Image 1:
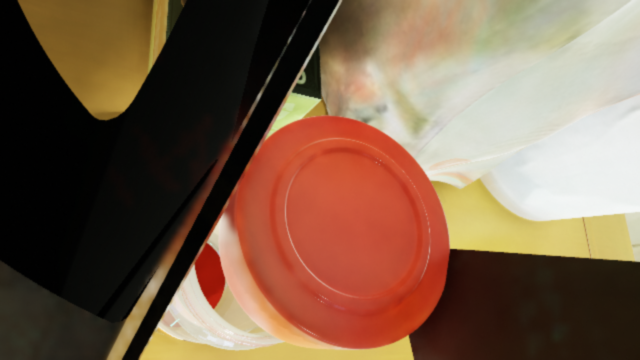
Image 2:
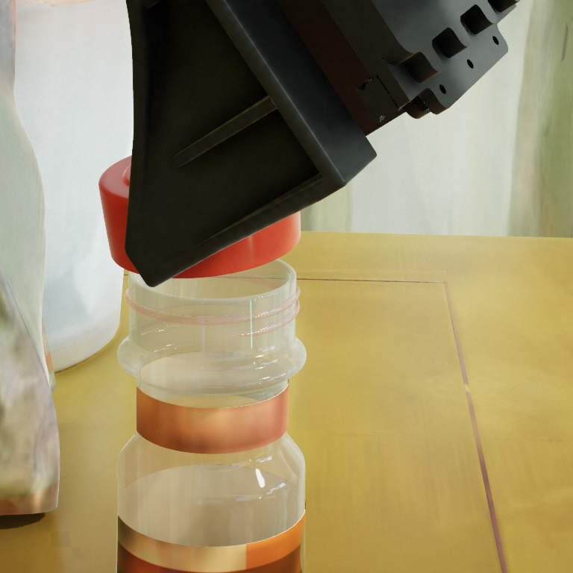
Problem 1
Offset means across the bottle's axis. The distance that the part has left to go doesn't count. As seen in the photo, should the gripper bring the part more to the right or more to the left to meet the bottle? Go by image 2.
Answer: It should bring it more to the right.
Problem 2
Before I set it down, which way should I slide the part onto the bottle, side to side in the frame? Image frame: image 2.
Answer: Right
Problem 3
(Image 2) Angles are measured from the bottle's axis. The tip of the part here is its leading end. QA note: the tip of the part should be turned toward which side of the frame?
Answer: Left
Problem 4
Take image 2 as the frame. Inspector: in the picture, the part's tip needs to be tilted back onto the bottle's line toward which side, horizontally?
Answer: Left
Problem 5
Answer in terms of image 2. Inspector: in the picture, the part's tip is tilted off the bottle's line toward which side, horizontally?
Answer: Right
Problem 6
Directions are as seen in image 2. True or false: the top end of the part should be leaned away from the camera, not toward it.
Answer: True
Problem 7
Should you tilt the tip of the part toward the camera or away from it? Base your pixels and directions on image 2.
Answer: toward
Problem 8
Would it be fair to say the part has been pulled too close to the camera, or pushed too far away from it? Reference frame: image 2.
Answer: pushed
